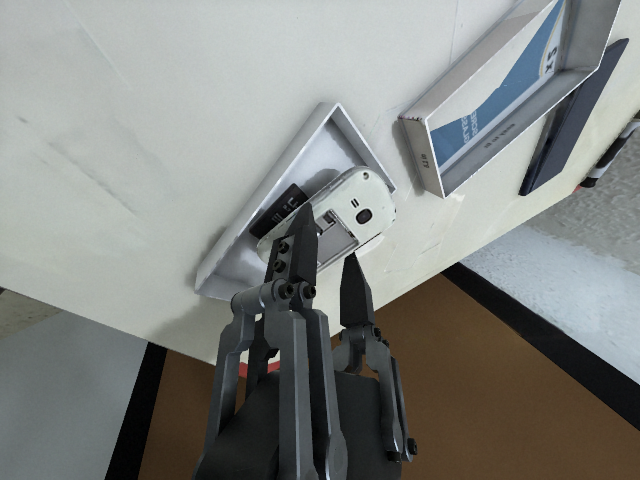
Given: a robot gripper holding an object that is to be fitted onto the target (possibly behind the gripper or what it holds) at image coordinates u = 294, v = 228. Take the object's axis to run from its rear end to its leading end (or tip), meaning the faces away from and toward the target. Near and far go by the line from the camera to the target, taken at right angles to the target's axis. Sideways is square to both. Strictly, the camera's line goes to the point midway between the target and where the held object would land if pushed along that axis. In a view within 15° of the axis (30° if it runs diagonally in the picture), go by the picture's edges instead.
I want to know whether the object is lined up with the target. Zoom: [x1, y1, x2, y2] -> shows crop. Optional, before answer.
[220, 70, 470, 320]
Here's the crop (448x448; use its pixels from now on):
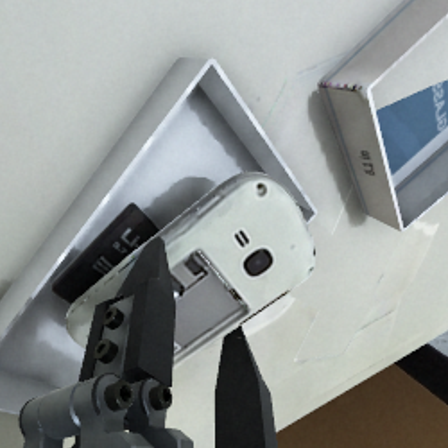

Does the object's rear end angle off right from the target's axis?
No

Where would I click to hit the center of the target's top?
[132, 283]

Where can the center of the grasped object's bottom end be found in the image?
[189, 281]

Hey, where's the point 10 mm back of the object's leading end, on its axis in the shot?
[196, 294]

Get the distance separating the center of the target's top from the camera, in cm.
16.2 cm

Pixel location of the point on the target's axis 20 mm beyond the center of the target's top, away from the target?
[145, 306]

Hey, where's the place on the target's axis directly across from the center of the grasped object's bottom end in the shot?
[144, 304]

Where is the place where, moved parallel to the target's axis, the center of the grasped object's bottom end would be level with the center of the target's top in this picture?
[174, 262]
